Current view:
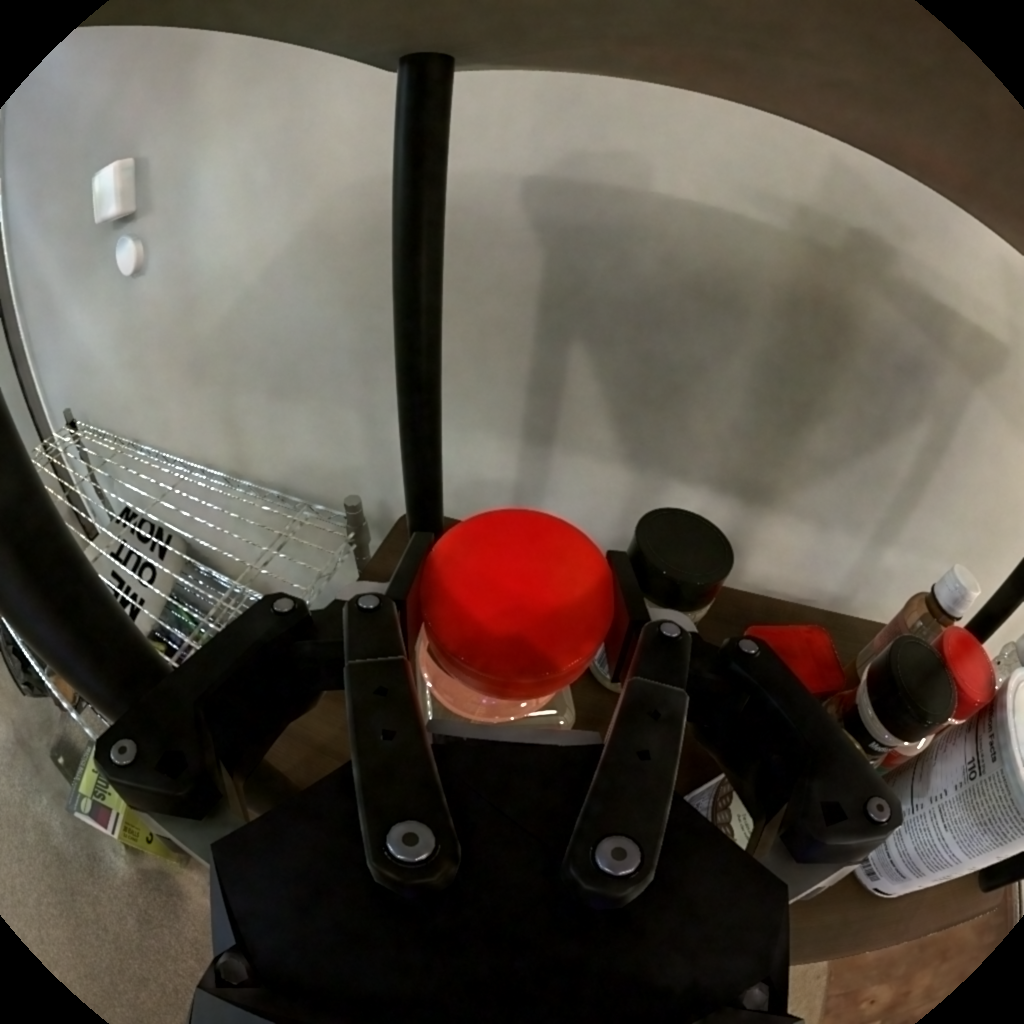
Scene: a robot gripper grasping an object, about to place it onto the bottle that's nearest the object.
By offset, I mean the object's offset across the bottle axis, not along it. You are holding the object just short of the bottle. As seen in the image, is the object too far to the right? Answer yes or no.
Yes

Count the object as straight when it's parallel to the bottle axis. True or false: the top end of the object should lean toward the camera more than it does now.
False

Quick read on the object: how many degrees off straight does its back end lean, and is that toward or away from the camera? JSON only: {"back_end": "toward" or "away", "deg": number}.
{"back_end": "toward", "deg": 9}

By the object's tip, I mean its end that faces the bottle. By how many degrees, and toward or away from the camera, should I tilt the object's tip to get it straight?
9 degrees, toward the camera.
